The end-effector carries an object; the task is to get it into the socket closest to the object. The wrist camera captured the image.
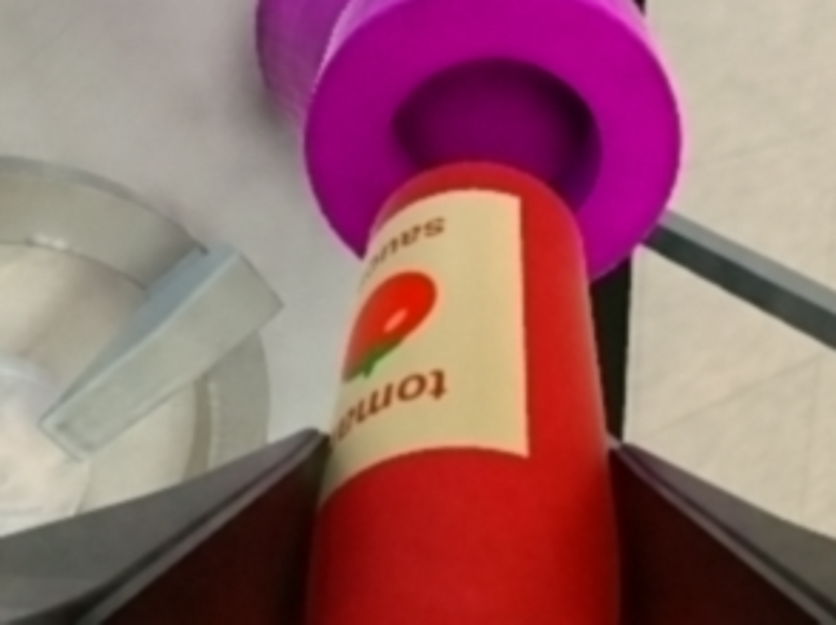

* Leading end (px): (475, 249)
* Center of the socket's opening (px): (492, 156)
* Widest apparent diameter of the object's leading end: 211 px
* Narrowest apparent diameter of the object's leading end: 175 px
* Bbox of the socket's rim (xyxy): [384, 57, 601, 246]
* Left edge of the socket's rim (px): (383, 157)
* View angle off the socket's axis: 30 deg
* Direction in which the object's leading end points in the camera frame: [0.02, -0.43, 0.90]
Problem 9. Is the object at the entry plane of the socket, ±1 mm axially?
No
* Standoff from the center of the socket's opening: 24.5 mm
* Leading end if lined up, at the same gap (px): (494, 241)
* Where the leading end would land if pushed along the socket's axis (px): (476, 164)
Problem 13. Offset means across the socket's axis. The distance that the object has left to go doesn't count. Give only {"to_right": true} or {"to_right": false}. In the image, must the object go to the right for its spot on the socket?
{"to_right": true}
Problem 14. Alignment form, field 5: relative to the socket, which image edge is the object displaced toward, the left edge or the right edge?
Left edge
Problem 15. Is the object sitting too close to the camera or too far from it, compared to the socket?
Too far
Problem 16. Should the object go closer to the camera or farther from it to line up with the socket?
Closer
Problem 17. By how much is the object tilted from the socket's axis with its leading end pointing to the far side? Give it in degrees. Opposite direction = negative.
1
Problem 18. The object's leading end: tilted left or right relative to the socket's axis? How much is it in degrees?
1 deg right
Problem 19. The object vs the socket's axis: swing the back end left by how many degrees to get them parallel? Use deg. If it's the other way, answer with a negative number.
-1
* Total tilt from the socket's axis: 1 deg
